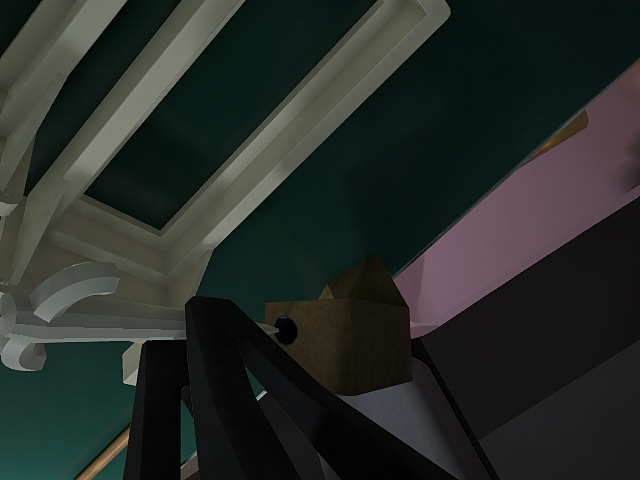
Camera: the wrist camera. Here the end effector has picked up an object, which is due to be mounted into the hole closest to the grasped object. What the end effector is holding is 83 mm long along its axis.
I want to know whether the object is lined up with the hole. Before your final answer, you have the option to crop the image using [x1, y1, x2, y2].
[230, 280, 330, 380]
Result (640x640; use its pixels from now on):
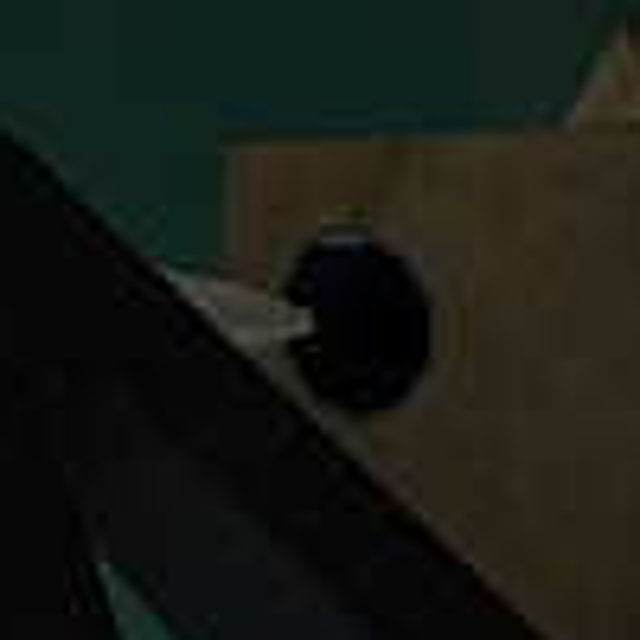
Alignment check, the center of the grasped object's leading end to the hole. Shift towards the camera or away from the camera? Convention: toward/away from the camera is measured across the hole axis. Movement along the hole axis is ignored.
Towards
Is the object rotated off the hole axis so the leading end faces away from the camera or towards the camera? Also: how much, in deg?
2° towards
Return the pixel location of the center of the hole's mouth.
(353, 321)
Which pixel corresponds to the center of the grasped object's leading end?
(306, 321)
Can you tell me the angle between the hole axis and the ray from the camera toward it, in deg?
33
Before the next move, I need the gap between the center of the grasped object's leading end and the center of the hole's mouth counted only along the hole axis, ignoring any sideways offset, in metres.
0.0019
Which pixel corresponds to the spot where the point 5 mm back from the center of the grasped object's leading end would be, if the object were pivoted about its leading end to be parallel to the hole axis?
(250, 319)
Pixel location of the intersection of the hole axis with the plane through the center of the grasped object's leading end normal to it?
(333, 321)
